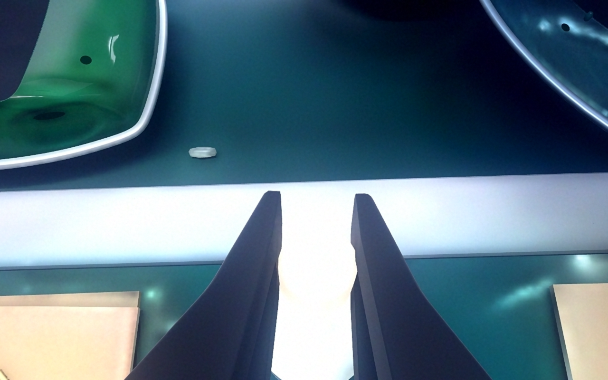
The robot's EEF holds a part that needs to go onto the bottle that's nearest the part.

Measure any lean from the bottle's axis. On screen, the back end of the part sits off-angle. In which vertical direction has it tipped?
Down
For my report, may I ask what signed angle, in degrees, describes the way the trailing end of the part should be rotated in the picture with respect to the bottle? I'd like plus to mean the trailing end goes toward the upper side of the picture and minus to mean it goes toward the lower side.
+3°
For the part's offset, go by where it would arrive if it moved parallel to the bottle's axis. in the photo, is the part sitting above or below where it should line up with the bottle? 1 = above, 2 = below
2
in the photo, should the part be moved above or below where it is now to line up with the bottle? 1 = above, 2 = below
1
